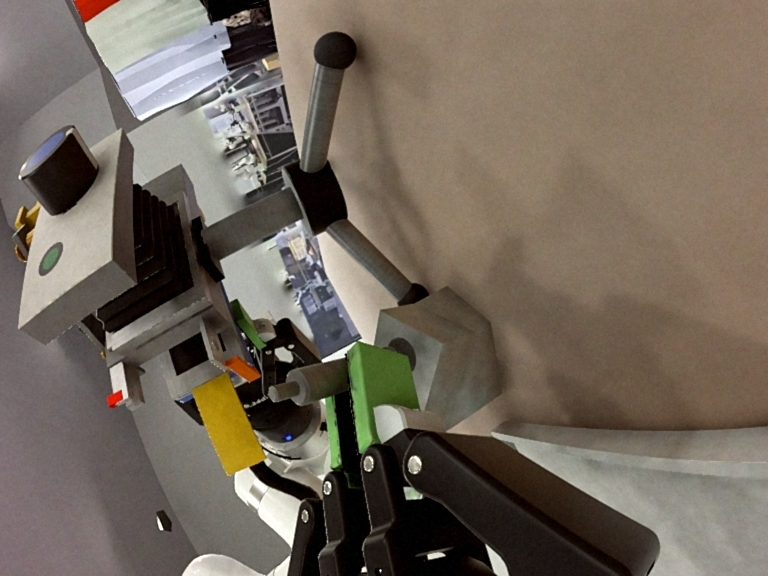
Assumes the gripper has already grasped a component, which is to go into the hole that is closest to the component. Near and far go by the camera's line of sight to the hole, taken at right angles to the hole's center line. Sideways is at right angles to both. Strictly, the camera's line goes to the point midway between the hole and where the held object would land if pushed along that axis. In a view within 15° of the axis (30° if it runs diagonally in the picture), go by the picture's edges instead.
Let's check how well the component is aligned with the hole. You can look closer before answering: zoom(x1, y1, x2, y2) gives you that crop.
zoom(370, 290, 470, 390)
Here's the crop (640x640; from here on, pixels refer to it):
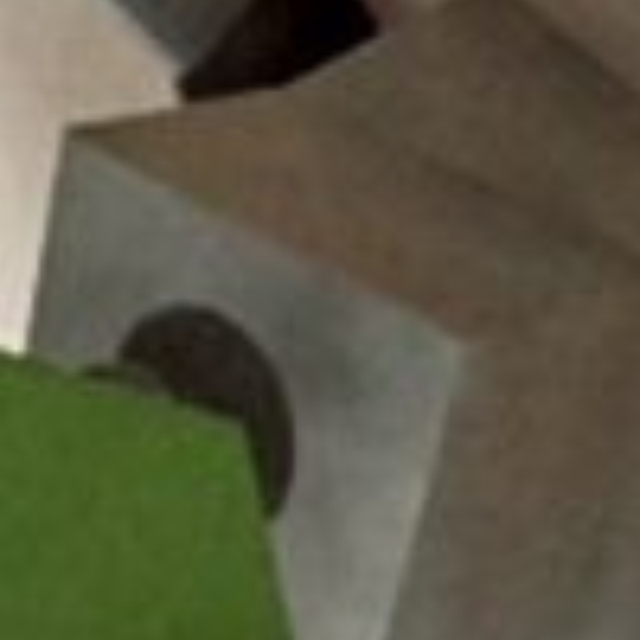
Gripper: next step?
Tilt the component's rear end 9° away from the camera, pivoting on its leading end. Shift the component 2.8 mm away from the camera. Then guide it straight in.
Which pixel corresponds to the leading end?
[208, 422]
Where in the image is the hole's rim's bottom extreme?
[239, 545]
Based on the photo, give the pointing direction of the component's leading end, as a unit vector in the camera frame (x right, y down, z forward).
[0.60, -0.02, 0.80]
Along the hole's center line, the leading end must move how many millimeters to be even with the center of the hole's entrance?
1.8 mm
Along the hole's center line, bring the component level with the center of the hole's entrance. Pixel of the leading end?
[226, 416]
